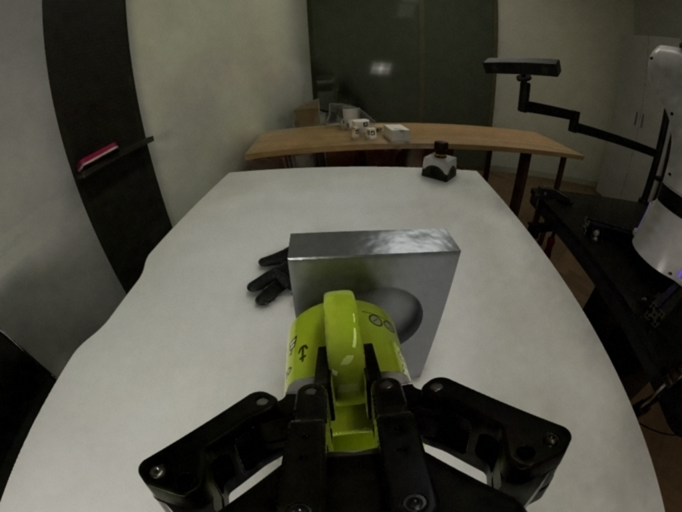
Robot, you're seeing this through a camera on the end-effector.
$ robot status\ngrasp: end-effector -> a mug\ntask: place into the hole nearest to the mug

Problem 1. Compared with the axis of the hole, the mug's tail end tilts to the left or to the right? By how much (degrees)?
1° right
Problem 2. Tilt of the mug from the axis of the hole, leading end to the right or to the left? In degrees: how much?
1° left
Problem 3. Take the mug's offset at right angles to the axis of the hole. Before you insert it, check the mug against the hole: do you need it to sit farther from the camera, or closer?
Farther
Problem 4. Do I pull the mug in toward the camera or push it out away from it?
Push it out away from the camera, 10.7 mm.
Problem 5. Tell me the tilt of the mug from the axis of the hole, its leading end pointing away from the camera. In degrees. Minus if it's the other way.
1
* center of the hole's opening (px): [374, 324]
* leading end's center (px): [342, 338]
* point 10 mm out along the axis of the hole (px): [376, 333]
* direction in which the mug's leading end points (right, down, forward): [-0.08, -0.56, 0.83]
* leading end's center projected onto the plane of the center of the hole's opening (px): [340, 320]
